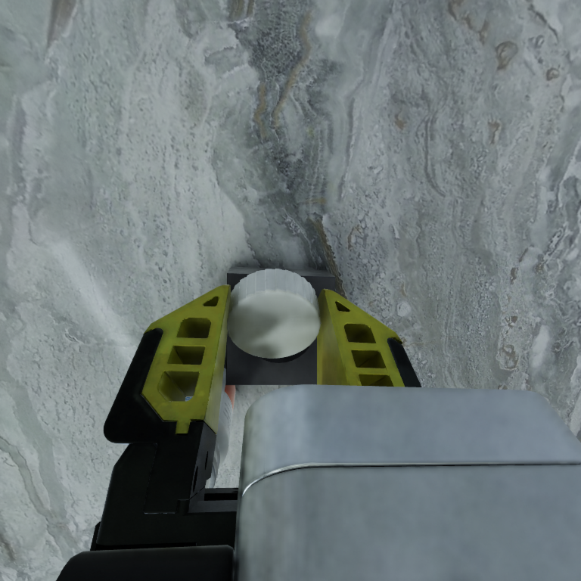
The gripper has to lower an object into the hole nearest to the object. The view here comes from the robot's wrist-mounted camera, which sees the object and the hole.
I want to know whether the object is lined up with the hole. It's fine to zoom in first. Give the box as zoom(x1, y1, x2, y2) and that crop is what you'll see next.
zoom(150, 150, 440, 440)
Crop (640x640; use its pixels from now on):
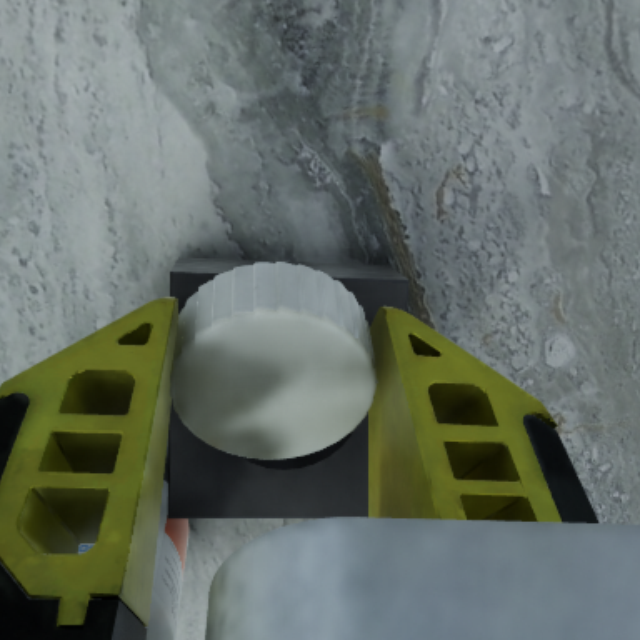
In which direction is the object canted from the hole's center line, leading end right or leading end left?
Right
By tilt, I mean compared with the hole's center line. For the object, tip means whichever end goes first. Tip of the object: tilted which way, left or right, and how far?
6° to the right
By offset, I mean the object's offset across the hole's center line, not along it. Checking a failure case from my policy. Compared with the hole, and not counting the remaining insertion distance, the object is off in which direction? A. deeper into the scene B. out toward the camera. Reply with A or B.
B
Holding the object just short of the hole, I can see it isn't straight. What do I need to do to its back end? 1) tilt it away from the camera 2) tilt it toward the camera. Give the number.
2
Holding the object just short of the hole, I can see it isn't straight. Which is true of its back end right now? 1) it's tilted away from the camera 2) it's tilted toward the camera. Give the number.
1
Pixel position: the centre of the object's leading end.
(272, 342)
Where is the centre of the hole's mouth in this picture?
(287, 396)
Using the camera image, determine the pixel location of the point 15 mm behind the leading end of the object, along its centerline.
(274, 391)
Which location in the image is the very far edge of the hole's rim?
(301, 468)
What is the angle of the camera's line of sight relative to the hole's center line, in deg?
20°
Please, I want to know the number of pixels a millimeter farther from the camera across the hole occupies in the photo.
3.5
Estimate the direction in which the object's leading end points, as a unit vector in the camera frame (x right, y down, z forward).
[-0.06, -0.60, 0.79]
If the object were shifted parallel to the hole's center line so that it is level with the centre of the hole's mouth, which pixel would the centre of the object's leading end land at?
(266, 309)
